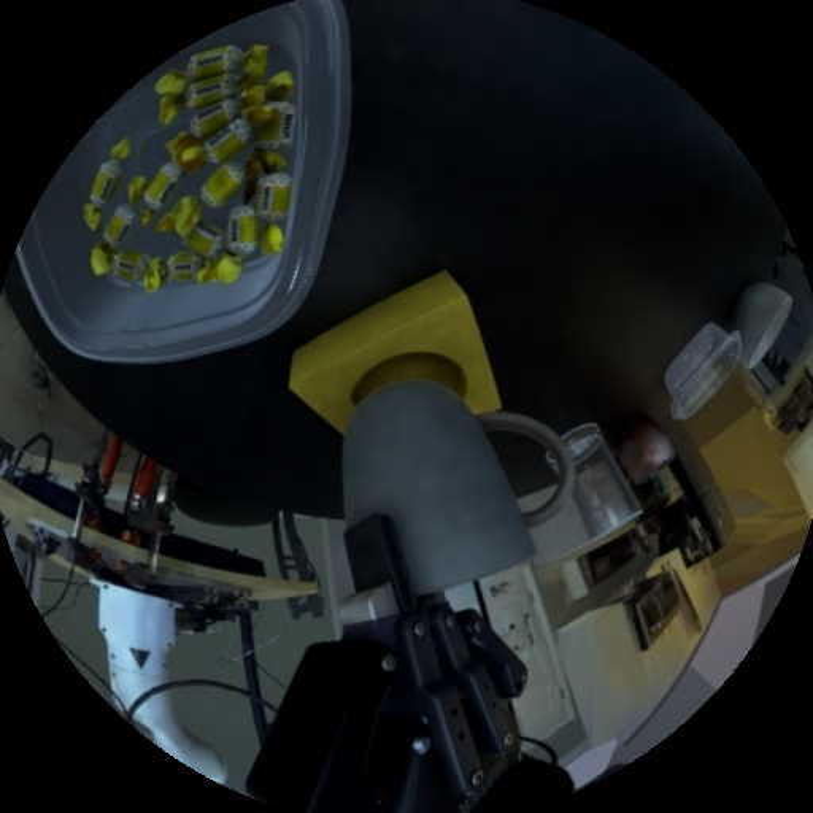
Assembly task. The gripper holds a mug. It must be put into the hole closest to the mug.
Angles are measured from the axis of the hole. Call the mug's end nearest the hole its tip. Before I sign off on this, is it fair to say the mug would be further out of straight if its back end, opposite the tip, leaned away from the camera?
Yes
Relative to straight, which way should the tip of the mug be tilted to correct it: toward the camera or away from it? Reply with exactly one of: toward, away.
away
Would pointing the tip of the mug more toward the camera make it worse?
Yes
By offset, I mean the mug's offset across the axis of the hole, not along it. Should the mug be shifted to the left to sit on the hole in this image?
No
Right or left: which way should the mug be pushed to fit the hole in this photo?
It should be pushed to the right.
